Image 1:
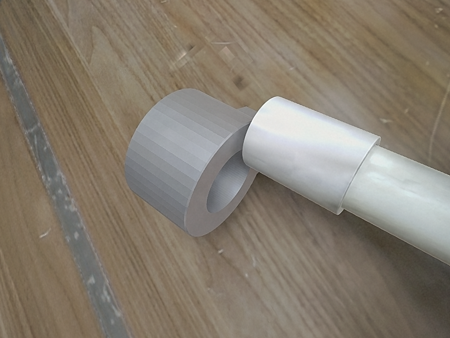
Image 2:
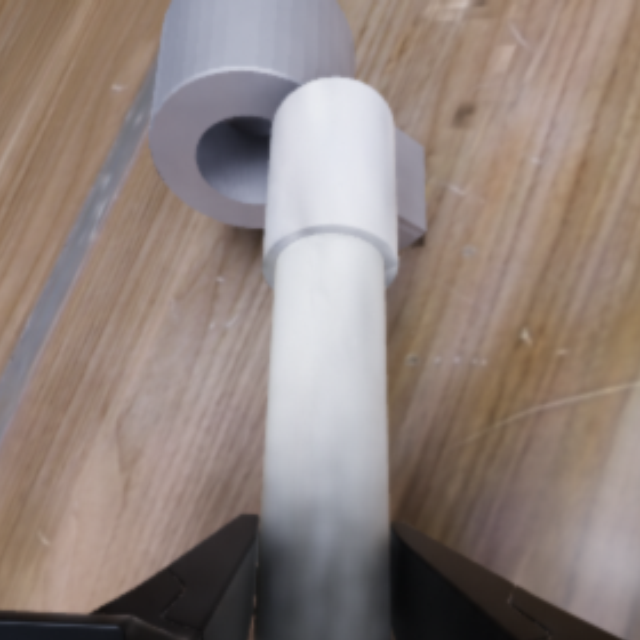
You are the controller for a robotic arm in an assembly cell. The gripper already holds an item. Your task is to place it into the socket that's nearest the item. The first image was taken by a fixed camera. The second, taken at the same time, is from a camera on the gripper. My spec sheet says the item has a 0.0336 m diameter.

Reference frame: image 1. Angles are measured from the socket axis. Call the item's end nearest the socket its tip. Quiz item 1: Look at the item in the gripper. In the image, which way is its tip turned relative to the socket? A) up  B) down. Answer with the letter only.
B
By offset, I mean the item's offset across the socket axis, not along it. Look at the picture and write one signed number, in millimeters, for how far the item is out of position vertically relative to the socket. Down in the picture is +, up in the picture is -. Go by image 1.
-27 mm
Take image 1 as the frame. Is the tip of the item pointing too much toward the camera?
No
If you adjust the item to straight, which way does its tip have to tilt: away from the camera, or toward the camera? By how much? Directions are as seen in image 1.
Toward the camera, 4 degrees
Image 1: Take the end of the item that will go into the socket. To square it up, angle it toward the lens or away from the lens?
Toward the lens
